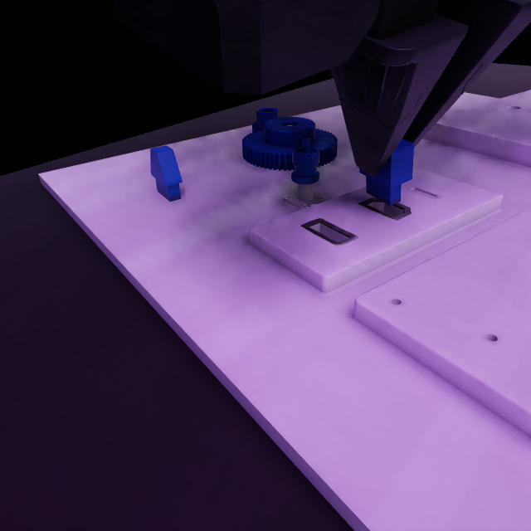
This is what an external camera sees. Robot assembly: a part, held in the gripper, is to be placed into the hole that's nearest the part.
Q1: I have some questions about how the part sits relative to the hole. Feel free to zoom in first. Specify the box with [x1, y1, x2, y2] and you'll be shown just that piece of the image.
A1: [330, 140, 430, 240]
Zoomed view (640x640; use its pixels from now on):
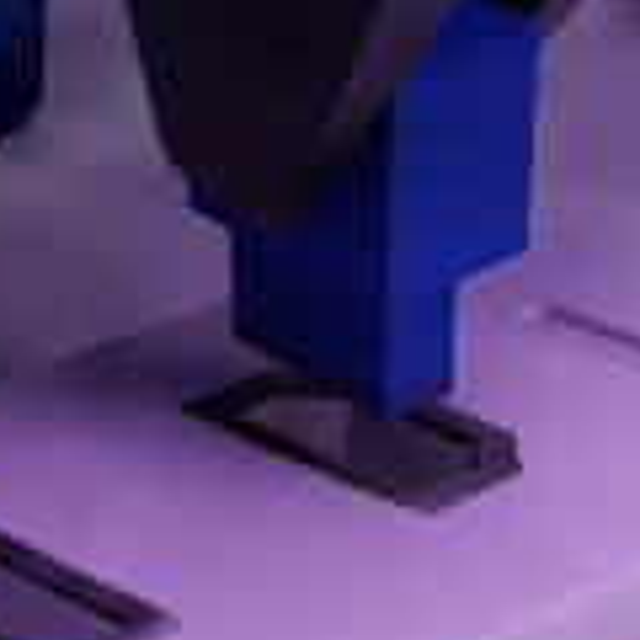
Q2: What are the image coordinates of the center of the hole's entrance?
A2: (365,430)
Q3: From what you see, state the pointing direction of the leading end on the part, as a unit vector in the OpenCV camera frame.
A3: [0.14, 0.79, 0.60]
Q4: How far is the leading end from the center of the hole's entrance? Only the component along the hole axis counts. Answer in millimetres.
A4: 6 mm
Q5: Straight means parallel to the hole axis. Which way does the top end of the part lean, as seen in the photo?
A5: Left
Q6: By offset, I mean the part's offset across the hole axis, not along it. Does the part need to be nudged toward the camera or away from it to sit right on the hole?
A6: Away from it
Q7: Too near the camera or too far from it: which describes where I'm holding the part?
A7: Too near the camera.
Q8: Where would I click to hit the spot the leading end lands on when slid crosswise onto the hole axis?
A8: (375,347)
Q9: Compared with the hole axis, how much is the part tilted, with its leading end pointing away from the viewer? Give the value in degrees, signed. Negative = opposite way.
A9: 7
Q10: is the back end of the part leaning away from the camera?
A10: no
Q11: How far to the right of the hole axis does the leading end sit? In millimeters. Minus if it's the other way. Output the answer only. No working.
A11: -2
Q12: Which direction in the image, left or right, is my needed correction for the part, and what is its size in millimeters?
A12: Right, 2 mm
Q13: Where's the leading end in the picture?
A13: (350,359)
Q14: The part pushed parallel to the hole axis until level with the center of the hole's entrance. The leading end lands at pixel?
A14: (341,442)
